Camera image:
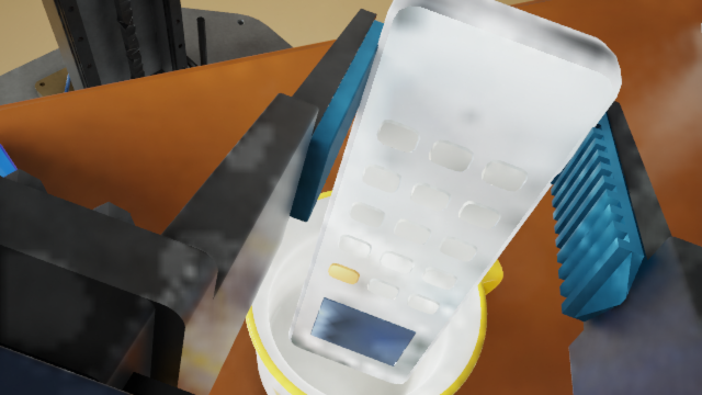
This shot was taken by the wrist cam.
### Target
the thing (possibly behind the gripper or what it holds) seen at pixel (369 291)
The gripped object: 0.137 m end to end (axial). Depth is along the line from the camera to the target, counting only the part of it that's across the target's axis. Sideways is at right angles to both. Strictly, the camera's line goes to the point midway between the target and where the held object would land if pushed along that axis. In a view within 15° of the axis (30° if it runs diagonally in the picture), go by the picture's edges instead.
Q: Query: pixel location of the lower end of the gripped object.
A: [348, 352]

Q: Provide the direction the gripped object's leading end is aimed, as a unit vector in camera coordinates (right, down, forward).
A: [-0.22, 0.64, 0.73]

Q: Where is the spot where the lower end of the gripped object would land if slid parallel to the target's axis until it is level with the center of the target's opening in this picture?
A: [340, 365]

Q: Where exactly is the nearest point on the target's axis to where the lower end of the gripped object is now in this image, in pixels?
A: [378, 275]

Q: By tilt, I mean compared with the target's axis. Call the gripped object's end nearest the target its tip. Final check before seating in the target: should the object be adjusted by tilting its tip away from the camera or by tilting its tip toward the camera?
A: It should be adjusted by tilting its tip 10° away from the camera.

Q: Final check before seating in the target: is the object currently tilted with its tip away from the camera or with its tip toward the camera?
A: It is tilted with its tip 10° toward the camera.

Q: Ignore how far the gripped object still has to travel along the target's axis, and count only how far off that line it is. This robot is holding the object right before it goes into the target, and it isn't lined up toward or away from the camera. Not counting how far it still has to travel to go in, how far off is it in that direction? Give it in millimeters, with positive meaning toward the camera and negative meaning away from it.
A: +33 mm

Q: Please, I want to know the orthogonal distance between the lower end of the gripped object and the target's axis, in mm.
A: 33
